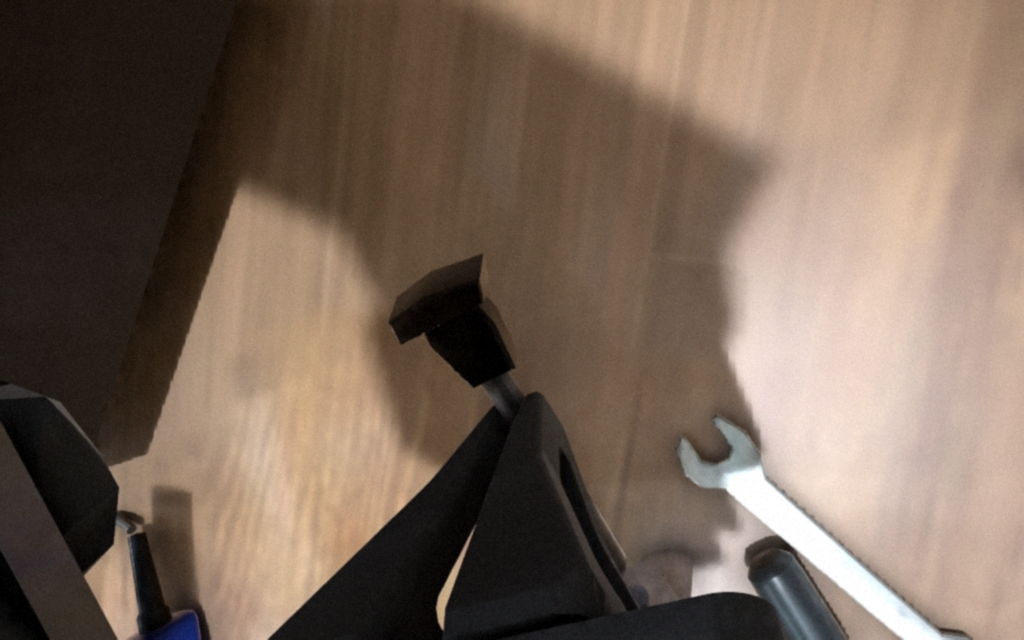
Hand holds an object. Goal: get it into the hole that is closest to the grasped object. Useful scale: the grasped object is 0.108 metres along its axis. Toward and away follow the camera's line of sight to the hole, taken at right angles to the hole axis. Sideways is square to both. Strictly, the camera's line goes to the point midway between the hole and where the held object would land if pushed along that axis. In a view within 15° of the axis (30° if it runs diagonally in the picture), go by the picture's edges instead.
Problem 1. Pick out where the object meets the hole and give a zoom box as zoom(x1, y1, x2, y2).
zoom(590, 540, 690, 640)
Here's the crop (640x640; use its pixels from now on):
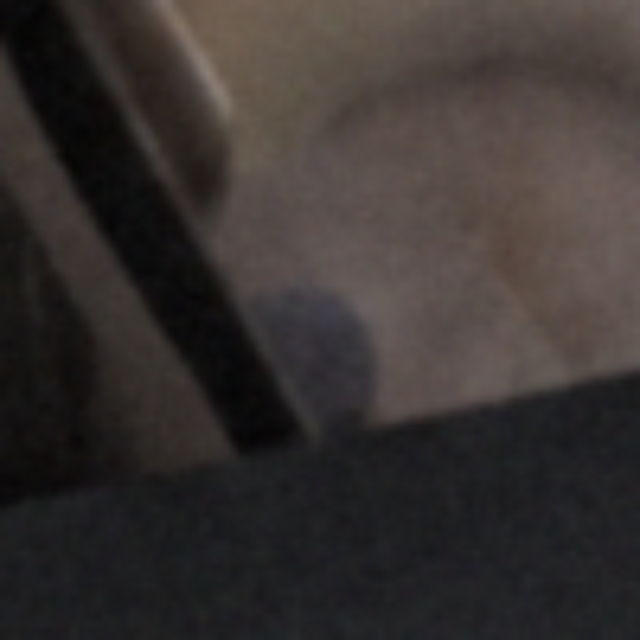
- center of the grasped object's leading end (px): [204, 207]
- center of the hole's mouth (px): [285, 377]
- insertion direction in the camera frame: [0.46, 0.71, 0.53]
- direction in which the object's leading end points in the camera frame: [0.45, 0.74, 0.50]
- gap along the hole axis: 16.8 mm
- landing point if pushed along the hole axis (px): [339, 392]
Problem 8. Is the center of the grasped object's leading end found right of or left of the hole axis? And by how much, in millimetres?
1.6 mm right
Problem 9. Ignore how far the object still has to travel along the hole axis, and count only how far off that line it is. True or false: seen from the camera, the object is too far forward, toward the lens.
True
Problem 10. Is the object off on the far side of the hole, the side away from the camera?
No
